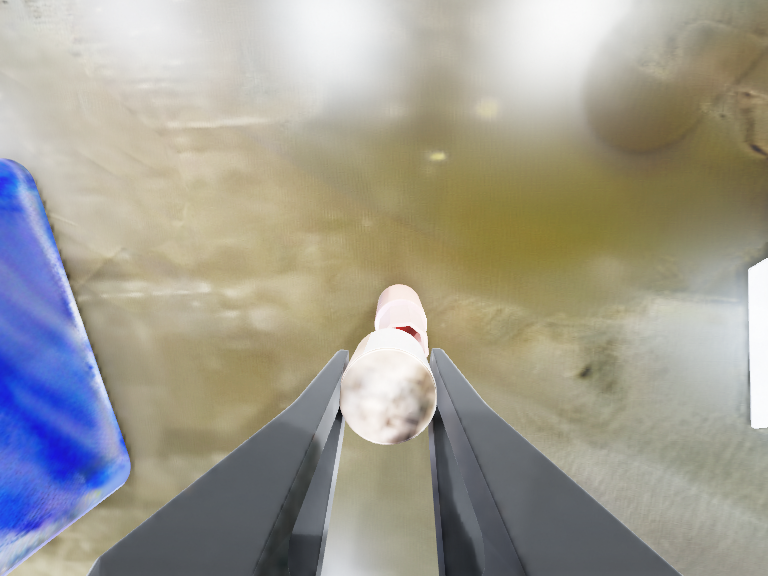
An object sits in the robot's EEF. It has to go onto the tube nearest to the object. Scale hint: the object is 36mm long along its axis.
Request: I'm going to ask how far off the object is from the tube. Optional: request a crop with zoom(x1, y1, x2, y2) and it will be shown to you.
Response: zoom(290, 290, 460, 460)
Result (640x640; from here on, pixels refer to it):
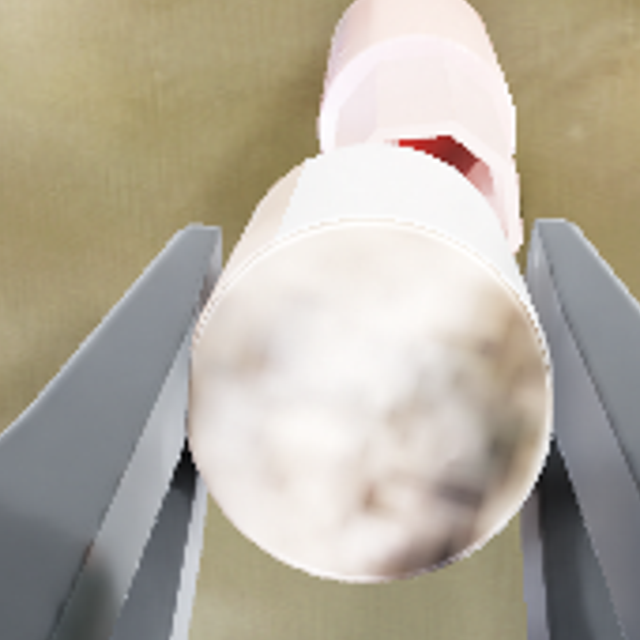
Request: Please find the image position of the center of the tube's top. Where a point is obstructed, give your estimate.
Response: (425, 214)
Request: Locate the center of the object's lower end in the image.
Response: (374, 278)
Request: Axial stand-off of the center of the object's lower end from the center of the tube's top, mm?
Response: 12.5 mm
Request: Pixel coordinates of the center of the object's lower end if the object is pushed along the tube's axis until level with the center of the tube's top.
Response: (374, 234)
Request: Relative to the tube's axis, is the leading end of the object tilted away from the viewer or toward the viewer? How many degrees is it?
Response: Away, 8°
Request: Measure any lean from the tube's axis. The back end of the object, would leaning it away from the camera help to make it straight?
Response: Yes
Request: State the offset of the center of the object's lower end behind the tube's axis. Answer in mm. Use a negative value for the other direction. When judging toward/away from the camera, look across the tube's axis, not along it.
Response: +1.9
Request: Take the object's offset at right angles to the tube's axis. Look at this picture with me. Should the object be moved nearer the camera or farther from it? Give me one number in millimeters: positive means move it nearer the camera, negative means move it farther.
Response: +1.9 mm
